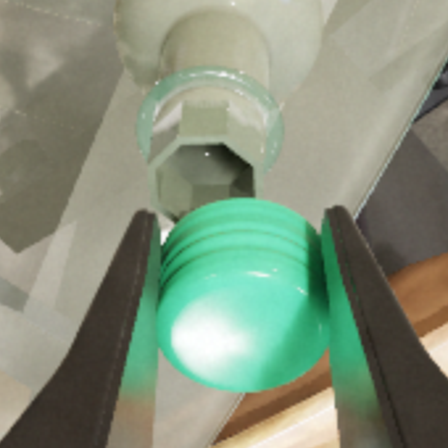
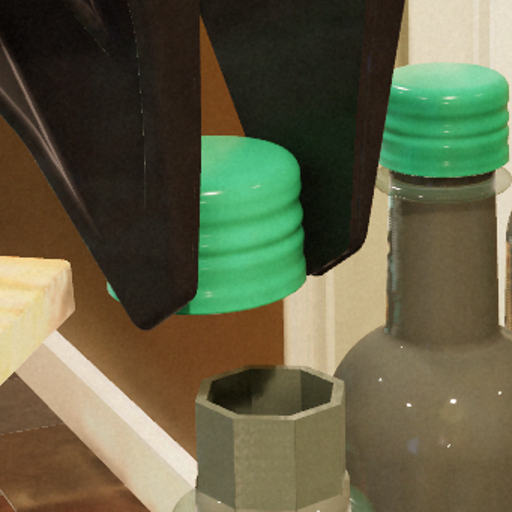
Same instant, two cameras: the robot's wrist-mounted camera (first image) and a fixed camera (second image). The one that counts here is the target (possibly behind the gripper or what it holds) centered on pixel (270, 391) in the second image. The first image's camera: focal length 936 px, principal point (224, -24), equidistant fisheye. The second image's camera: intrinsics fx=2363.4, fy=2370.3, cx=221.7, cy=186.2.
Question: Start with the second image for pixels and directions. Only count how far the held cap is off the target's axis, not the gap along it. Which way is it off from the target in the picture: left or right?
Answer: Left
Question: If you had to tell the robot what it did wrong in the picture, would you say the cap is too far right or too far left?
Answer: I'd say it's too far left.
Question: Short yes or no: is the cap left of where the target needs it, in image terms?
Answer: Yes
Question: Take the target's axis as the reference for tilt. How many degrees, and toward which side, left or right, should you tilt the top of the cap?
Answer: 1.6 degrees, right
